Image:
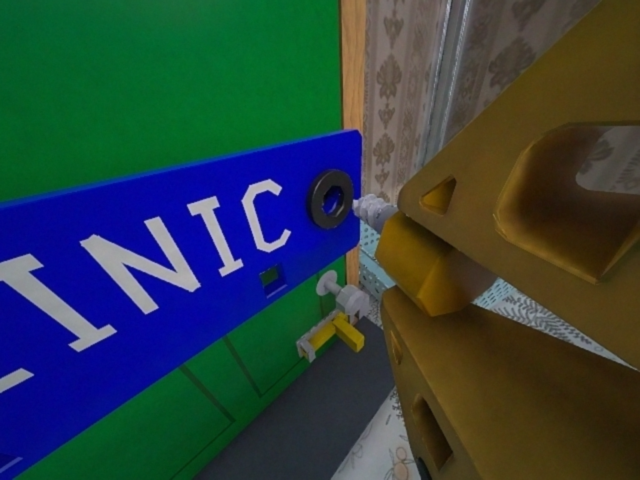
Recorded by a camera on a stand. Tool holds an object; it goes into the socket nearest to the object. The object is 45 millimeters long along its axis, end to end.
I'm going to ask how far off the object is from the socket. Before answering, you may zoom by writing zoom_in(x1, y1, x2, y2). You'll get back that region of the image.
zoom_in(270, 90, 470, 290)
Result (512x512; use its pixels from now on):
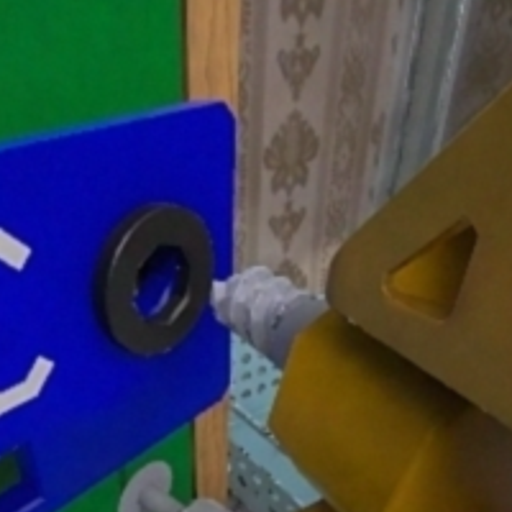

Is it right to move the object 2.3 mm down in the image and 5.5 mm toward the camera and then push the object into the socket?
Not yet. Swing the object's rear end 9.6° up in the image and 19.7° away from the camera, pivoting on its leading end. Then make that move, and guide it straight in.
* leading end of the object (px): [236, 292]
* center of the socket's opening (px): [165, 285]
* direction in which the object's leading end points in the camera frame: [-0.33, -0.47, 0.81]
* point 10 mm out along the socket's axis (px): [214, 301]
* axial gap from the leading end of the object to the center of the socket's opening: 9.3 mm
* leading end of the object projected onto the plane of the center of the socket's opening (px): [191, 278]
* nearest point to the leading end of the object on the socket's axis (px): [210, 300]
